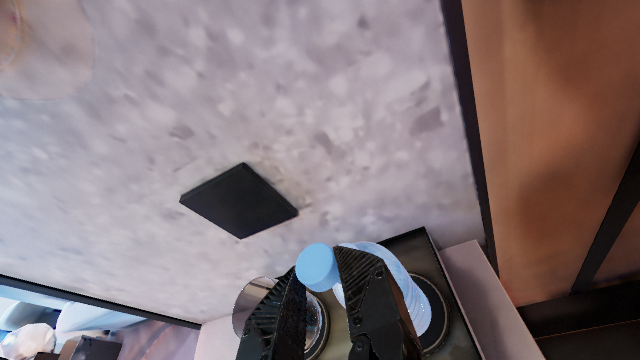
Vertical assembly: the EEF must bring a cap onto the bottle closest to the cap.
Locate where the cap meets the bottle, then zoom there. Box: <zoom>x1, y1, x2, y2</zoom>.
<zoom>260, 220, 360, 320</zoom>
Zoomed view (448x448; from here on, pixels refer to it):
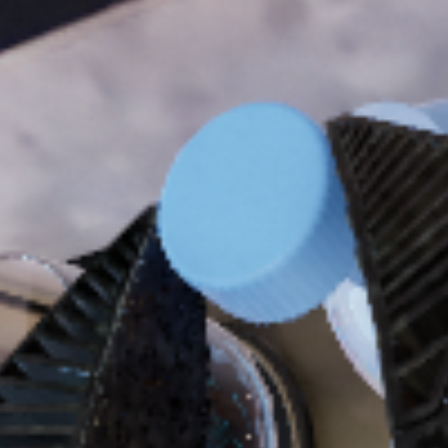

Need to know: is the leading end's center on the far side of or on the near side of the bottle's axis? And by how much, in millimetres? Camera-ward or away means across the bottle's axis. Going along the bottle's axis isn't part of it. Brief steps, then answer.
Leading end at (281, 225), bottle at (375, 175)
Gap along the axis ≈ 6.3 mm
Pushed straight on, it lands at (300, 238)
Its miss has a component of 26.8 px to the far side
Scale that way ≈ 5.22 px/mm
Offset = 26.8 / 5.22 = 5.1 mm
Answer: far side, 5.1 mm

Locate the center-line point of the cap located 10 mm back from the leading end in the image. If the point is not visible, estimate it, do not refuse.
(251, 199)

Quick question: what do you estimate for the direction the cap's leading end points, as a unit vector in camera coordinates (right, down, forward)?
[0.47, 0.63, 0.62]

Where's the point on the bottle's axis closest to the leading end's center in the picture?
(358, 160)

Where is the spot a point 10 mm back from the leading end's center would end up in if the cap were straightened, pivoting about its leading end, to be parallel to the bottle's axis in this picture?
(249, 203)
